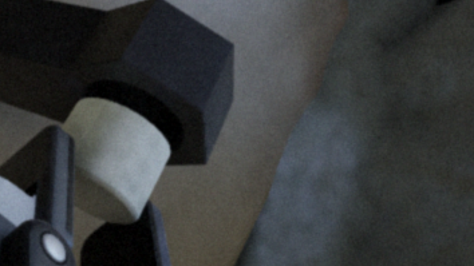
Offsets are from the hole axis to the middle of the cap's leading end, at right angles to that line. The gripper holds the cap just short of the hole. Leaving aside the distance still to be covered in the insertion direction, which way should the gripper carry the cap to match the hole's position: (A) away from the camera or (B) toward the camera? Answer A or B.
A
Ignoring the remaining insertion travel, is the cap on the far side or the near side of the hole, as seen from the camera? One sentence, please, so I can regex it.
It is on the near side.
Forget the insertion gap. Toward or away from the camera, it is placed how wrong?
Too much toward the camera
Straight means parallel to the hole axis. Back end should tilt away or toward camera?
toward
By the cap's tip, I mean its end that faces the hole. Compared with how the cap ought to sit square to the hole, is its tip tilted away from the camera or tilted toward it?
Toward it
